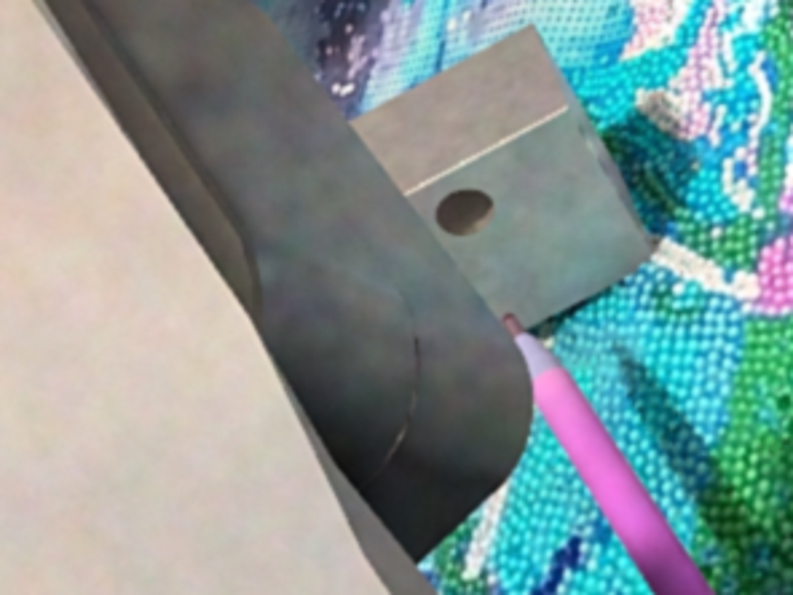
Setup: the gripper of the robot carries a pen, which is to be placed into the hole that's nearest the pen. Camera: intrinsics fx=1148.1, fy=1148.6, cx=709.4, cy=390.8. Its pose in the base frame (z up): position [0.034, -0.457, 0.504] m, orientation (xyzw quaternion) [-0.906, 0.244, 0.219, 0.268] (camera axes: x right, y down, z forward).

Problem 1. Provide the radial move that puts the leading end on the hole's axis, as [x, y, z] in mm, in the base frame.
[2.7, 0.0, 7.8]
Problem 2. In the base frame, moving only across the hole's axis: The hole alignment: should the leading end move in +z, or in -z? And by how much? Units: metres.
+z, 0.0078 m
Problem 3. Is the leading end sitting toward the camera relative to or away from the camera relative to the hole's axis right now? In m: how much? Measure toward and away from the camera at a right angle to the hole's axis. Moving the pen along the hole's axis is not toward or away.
Away, 0.0081 m
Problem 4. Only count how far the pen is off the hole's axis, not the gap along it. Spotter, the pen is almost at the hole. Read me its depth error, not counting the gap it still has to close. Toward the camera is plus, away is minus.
-8.1 mm
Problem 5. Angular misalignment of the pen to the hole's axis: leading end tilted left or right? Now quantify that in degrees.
Left, 11°
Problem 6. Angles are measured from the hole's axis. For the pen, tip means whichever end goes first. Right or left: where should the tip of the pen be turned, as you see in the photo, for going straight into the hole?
right
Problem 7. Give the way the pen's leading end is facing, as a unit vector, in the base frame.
[-0.16, 0.98, 0.10]
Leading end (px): [508, 318]
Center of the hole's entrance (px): [465, 212]
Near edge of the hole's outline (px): [458, 190]
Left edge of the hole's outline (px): [436, 220]
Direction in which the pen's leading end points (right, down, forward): [-0.50, -0.67, 0.55]
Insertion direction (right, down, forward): [-0.32, -0.74, 0.59]
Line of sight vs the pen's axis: 48°
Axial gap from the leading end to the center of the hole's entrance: 0.0187 m
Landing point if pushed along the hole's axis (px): [484, 243]
